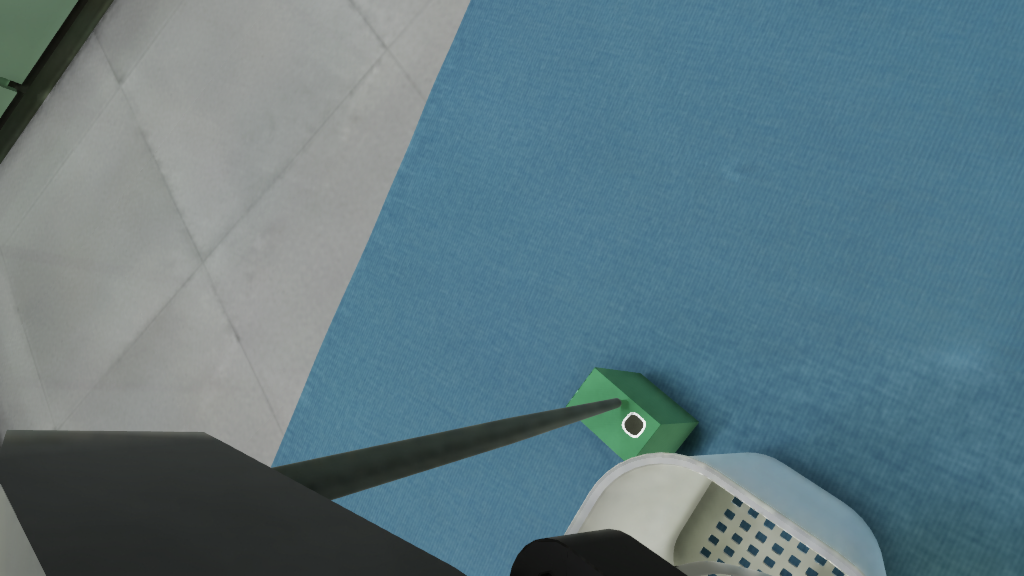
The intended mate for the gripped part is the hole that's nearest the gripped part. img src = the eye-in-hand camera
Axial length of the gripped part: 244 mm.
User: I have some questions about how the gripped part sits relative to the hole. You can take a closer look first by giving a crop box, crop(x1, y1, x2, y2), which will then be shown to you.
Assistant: crop(560, 340, 670, 450)
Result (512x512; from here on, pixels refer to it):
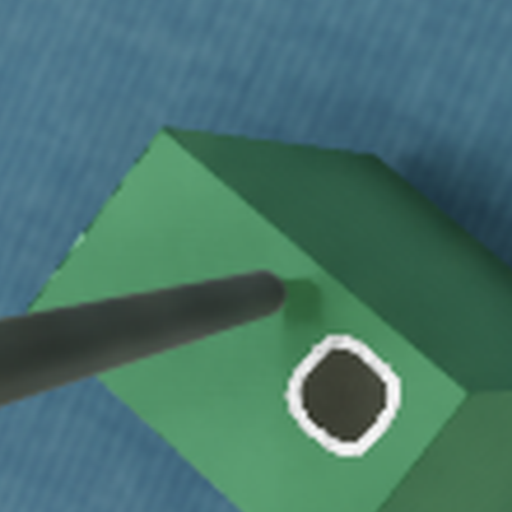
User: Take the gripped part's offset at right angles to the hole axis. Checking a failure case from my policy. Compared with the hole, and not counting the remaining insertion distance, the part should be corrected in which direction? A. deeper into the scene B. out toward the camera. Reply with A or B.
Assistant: B
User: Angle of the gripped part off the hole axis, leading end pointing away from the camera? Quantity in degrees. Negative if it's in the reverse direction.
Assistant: +1
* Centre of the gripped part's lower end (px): (268, 292)
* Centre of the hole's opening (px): (343, 395)
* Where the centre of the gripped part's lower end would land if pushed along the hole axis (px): (290, 292)
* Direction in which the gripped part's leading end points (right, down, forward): [0.47, 0.06, 0.88]
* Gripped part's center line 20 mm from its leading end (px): (171, 317)
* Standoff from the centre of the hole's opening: 4.8 mm
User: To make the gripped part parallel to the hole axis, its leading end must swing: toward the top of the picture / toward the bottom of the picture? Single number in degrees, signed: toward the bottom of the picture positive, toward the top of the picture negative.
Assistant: +5
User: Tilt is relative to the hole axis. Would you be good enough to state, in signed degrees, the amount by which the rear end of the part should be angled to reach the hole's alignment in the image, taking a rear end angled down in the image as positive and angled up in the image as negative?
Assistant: -5°
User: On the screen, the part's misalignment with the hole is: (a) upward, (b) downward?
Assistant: (a) upward
